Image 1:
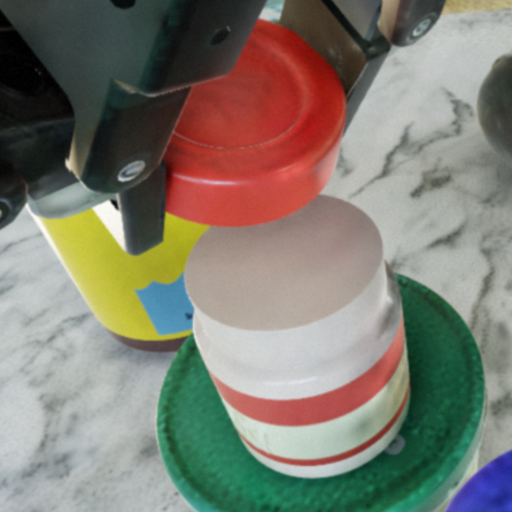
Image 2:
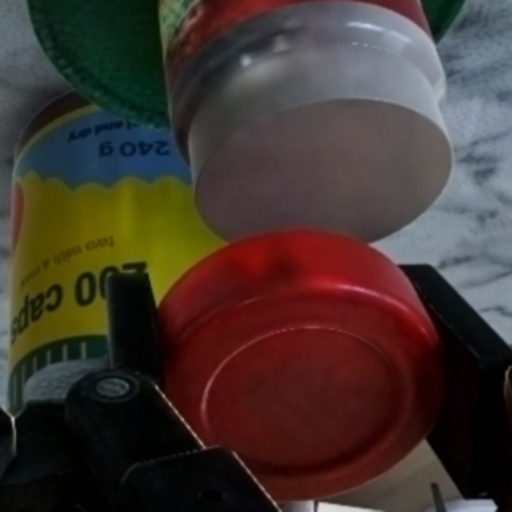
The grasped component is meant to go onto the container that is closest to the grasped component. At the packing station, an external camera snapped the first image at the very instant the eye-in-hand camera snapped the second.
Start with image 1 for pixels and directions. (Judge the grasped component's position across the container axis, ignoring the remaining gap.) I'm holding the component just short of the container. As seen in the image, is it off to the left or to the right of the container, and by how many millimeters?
To the left, 3.7 mm

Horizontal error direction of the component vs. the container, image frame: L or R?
L

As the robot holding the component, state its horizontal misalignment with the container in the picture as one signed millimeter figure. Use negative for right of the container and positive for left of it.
+3.7 mm

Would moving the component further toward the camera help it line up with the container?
Yes

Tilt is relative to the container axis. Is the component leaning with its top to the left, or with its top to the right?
Top to the right

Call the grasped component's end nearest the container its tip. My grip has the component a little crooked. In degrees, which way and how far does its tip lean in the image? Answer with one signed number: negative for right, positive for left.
10°

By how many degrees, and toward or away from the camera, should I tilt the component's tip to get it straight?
18 degrees, toward the camera.

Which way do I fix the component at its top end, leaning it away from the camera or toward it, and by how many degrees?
Away from the camera, 18°

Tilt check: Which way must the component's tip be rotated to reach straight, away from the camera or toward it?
The tip must be rotated 18° toward the camera.
